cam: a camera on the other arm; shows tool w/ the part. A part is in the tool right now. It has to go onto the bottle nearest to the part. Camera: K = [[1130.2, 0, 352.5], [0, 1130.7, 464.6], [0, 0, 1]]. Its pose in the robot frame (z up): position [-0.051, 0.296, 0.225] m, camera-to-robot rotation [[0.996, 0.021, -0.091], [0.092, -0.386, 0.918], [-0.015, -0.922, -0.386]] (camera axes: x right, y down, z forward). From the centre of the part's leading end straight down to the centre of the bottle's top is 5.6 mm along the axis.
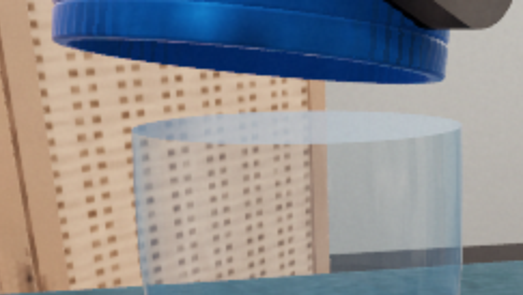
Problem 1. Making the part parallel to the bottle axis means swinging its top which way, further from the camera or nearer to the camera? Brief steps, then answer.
If it were straight, the part would be seen about 87° from end-on
It's seen about 94° from end-on
Its top leans 94 - 87 = 7° further from the camera, so its leading end points nearer to the camera
So: Nearer
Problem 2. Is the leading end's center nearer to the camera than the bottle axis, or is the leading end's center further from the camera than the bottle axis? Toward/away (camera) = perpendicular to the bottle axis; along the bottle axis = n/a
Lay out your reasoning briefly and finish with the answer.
Leading end at [251, 63], bottle at [297, 123]
Gap along the axis ≈ 5.6 mm
Pushed straight on, it lands at [254, 119]
Its miss has a component of 5.7 px further from the camera
Scale that way ≈ 1.0 px/mm
Offset = 5.7 / 1.0 = 5.7 mm
So: Further
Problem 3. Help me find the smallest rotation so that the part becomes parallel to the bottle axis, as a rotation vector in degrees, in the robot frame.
[8, -5, 0]
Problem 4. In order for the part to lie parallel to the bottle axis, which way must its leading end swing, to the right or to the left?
Right
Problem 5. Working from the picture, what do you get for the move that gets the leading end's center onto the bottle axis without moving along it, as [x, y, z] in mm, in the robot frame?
[5.3, -4.9, 0.0]
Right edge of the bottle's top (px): [462, 120]
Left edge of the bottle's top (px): [130, 127]
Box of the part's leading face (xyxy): [52, 37, 444, 84]
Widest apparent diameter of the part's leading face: 394 px
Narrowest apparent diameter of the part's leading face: 28 px
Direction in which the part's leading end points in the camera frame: [-0.09, 0.96, 0.26]
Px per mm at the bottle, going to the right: 9.8
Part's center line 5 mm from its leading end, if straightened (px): [249, 12]
